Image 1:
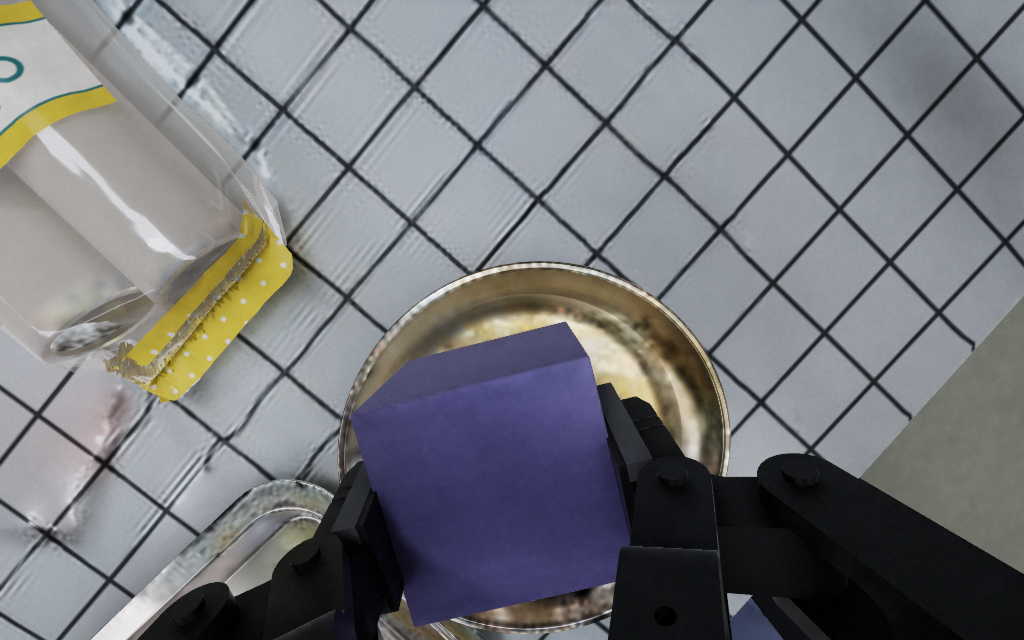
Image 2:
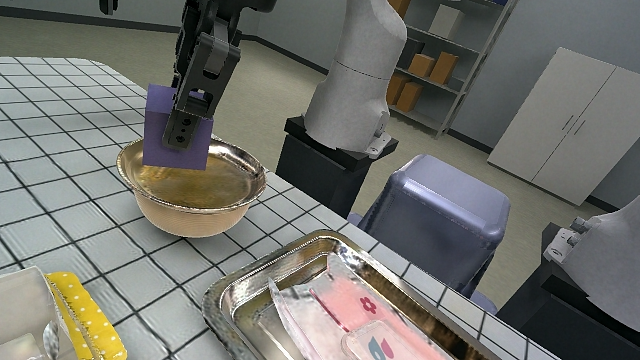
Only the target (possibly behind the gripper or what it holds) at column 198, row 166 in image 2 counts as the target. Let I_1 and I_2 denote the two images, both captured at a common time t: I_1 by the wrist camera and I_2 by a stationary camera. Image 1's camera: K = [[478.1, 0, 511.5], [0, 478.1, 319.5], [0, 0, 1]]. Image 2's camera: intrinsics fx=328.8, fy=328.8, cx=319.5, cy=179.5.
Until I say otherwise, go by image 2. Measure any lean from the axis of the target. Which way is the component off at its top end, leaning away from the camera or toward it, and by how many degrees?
Toward the camera, 3°

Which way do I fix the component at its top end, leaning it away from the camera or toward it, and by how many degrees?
Away from the camera, 3°

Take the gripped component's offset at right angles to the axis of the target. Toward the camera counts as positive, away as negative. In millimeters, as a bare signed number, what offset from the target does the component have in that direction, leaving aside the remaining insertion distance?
9.2
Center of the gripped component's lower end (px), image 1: (505,417)
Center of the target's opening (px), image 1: (539,457)
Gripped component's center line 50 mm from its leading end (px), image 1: (499,496)
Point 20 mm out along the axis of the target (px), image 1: (545,482)
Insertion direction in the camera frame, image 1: [-0.04, -0.12, 0.99]
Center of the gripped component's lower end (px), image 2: (175,152)
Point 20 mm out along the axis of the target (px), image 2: (201,148)
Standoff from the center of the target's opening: 17.5 mm
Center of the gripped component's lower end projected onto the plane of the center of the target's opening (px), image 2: (173,167)
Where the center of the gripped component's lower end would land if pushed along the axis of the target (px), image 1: (504,401)

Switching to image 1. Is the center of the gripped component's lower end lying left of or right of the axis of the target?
Left

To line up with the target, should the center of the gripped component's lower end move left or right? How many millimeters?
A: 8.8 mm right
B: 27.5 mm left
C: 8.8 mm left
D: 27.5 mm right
A

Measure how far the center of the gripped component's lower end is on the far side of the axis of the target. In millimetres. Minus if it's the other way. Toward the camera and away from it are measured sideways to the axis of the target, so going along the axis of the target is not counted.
-22.8

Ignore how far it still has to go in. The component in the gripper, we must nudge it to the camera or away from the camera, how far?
Away from the camera, 22.8 mm.
